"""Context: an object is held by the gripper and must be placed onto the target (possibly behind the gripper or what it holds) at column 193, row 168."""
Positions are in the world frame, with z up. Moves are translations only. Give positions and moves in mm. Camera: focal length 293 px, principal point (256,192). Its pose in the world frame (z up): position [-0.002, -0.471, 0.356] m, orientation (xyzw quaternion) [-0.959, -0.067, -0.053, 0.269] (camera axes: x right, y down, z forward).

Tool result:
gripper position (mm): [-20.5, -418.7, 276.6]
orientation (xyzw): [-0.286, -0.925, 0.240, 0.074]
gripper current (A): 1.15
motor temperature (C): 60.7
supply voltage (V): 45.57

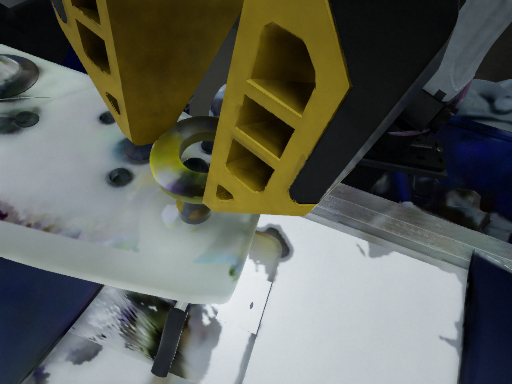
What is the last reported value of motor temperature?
60.7 C

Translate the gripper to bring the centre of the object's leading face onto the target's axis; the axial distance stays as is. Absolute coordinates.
[-25.0, -420.6, 276.6]
